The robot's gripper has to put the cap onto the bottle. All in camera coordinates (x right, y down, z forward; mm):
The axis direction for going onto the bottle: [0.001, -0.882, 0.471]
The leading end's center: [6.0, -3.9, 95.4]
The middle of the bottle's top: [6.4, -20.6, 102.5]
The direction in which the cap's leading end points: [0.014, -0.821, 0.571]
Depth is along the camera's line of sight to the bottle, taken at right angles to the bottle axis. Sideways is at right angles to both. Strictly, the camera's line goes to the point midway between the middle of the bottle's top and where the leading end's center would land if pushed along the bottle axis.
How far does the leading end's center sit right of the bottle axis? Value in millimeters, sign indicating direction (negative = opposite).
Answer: 0

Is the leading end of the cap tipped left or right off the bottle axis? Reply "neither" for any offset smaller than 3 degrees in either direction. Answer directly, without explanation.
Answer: neither

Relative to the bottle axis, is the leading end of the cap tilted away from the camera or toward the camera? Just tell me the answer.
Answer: away

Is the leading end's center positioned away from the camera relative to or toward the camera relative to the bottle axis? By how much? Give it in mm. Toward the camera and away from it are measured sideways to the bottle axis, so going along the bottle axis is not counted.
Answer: away, 2 mm
